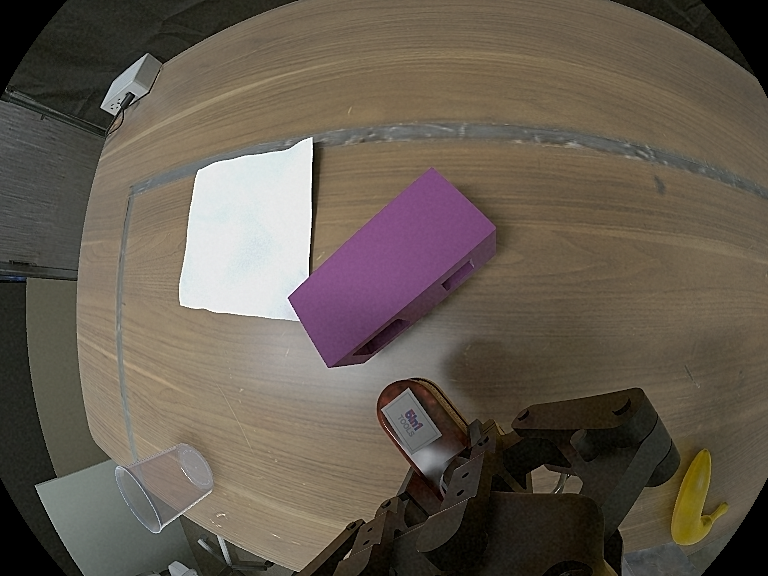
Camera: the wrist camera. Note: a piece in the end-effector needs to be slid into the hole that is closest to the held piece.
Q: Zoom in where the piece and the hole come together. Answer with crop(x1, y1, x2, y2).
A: crop(300, 250, 520, 470)
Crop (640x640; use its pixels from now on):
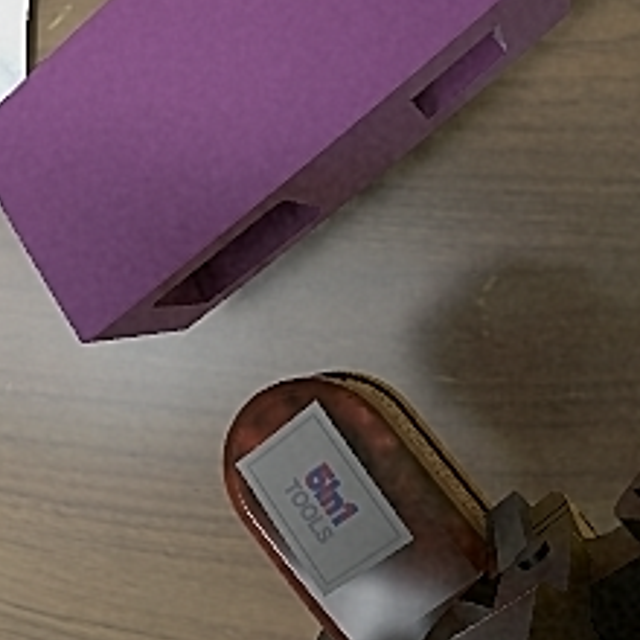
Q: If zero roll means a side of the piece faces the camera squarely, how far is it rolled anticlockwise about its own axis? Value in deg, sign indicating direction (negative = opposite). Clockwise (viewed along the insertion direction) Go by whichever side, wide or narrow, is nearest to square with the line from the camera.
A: +18
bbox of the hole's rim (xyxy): [146, 198, 327, 308]
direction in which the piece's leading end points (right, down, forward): [-0.60, -0.69, 0.41]
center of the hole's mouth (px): (241, 256)
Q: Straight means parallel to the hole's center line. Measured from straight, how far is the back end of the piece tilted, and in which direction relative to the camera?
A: 4°, toward the camera
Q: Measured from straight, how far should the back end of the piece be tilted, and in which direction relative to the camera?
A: 4°, away from the camera
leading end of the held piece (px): (274, 391)
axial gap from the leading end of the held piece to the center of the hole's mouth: 27.3 mm
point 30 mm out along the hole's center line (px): (327, 376)
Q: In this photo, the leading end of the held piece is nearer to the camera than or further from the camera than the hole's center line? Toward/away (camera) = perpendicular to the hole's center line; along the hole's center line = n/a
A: nearer
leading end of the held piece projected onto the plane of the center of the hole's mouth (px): (194, 274)
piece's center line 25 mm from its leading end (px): (358, 495)
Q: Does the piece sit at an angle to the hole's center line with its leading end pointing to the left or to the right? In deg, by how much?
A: 3° left
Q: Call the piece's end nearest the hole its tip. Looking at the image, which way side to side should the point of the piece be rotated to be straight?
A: Right
